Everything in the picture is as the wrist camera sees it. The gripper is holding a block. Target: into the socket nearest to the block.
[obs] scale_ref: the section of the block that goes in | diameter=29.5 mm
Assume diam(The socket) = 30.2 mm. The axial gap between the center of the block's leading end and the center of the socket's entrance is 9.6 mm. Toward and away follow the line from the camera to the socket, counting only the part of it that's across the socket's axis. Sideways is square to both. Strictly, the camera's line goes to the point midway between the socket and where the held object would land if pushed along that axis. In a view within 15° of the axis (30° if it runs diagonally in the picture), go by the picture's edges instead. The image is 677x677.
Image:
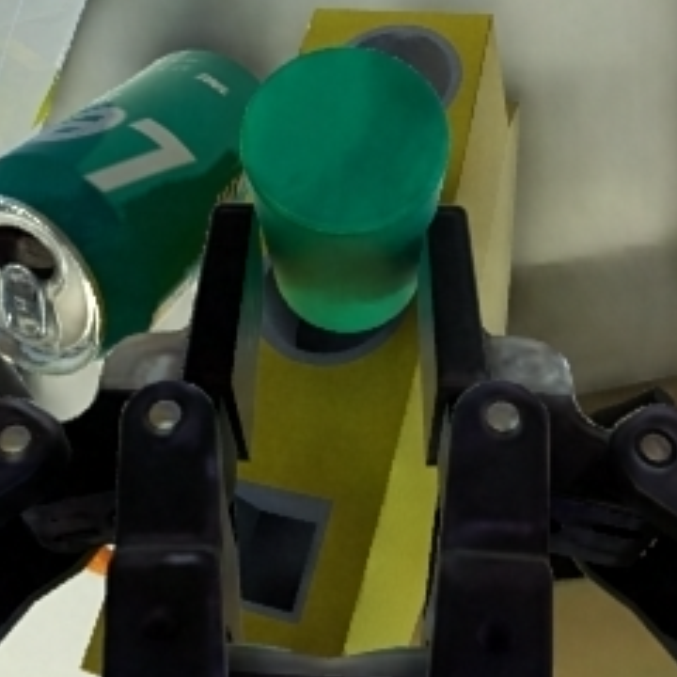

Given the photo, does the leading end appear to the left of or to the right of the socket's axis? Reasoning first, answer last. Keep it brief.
Leading end at (347, 262), socket at (330, 287)
Gap along the axis ≈ 9.6 mm
Pushed straight in, it lands at (357, 283)
Its miss has a component of 26.1 px right
Scale that way ≈ 4.76 px/mm
Offset = 26.1 / 4.76 = 5.5 mm
Answer: Right
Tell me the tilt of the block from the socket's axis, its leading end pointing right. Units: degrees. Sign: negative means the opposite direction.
-6
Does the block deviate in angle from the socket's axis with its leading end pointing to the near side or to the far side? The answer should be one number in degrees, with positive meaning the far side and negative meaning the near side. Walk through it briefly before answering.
Leading end at (347, 262)
50 mm back along its center line: (343, 161)
If it were straight, that would be at (277, 115)
The difference has a component of 63.2 px to the near side
At about 5.14 px/mm, that's 63.2 / 5.14 = 12.3 mm
Its tail end leans asin(12.3 / 50) = 14° that way, so its leading end points to the far side
Answer: 14
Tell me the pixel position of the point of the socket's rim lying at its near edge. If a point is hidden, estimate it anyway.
(360, 344)
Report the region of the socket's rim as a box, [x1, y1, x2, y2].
[262, 226, 401, 353]
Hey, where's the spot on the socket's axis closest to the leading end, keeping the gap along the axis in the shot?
(319, 267)
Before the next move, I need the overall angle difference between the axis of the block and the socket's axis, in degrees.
16
